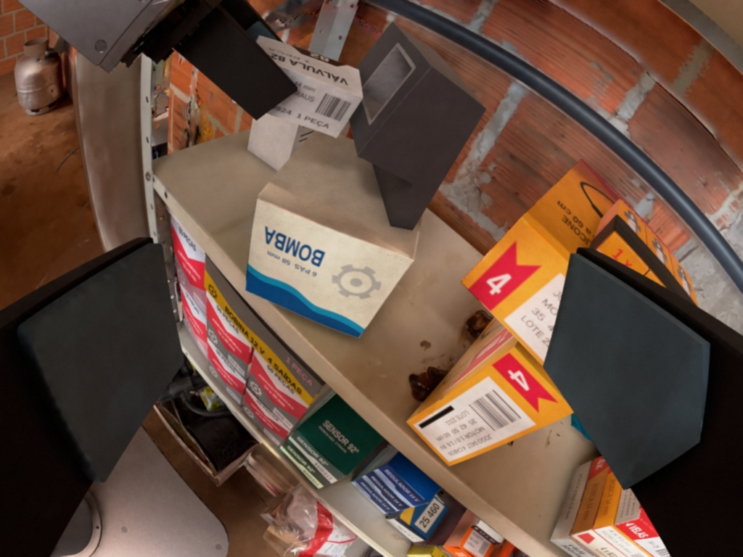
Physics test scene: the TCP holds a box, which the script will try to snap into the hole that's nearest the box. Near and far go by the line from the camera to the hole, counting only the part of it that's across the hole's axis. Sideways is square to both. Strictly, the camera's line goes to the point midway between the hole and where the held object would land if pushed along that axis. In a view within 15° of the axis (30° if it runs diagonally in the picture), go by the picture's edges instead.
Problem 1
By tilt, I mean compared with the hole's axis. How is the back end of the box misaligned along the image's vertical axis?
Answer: Tilted down
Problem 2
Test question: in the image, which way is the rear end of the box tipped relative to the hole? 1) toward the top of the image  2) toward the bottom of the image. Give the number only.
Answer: 2
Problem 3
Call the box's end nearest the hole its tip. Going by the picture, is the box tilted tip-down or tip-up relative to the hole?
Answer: tip-up
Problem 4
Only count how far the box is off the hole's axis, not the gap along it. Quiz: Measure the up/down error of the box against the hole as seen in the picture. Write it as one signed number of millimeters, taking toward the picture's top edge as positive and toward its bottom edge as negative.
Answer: -23.5 mm
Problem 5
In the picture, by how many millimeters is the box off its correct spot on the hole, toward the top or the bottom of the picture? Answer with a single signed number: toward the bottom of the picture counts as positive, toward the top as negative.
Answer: +23.5 mm
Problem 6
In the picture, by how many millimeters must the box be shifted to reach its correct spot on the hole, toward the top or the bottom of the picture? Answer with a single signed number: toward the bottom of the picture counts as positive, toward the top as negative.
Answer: -23.5 mm
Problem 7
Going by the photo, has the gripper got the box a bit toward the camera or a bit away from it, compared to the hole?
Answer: A bit away from the camera, 16.7 mm.
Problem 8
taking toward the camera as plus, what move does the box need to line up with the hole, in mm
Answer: +16.7 mm
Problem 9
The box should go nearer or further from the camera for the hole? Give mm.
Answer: Nearer, 16.7 mm.
